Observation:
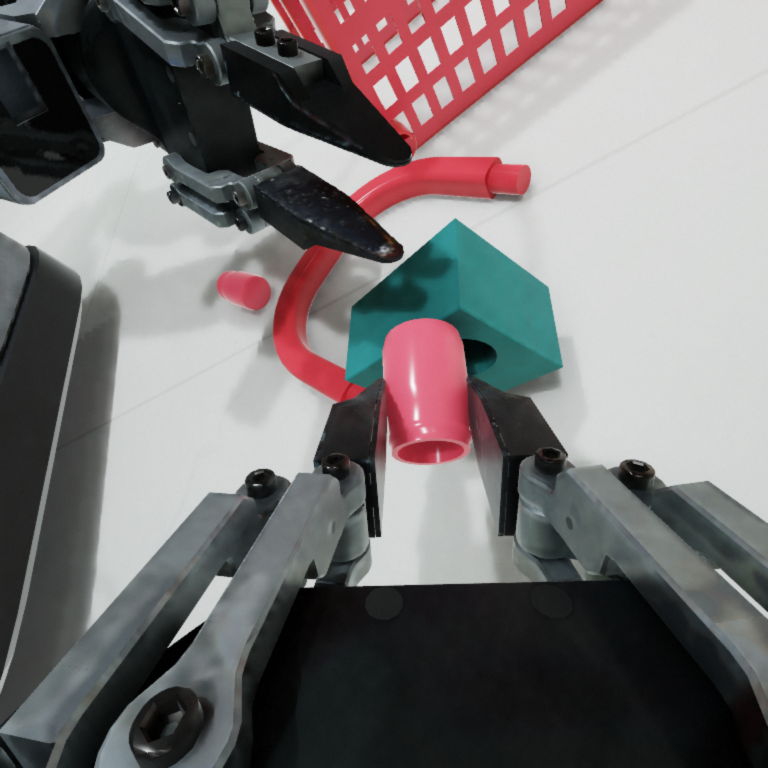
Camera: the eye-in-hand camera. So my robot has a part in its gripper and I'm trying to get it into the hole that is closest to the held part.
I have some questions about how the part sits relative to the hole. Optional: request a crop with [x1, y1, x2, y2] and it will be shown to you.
[280, 250, 580, 550]
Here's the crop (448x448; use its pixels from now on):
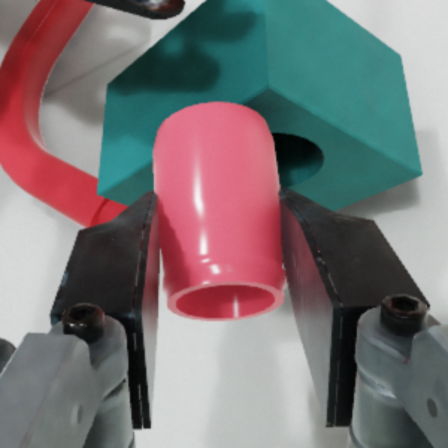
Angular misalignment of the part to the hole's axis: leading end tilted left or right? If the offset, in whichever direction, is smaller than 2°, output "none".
left
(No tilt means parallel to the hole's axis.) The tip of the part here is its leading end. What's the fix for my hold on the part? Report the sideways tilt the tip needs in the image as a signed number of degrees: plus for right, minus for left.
4°
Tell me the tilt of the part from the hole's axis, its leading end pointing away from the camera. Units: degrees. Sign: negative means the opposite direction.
+1
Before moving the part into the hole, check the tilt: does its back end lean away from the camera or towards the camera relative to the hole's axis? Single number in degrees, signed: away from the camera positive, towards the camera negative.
-1
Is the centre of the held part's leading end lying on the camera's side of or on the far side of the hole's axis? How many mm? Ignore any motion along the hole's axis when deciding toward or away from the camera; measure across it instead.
camera's side, 18 mm
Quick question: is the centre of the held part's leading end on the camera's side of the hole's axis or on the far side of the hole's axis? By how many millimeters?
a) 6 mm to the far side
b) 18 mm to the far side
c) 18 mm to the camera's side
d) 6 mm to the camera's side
c
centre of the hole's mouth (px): [266, 163]
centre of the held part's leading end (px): [211, 131]
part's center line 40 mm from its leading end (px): [224, 293]
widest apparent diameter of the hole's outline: 113 px
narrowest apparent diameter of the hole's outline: 57 px
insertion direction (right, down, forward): [0.04, -0.89, 0.46]
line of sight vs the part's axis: 55°
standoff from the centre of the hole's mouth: 2 mm
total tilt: 4°
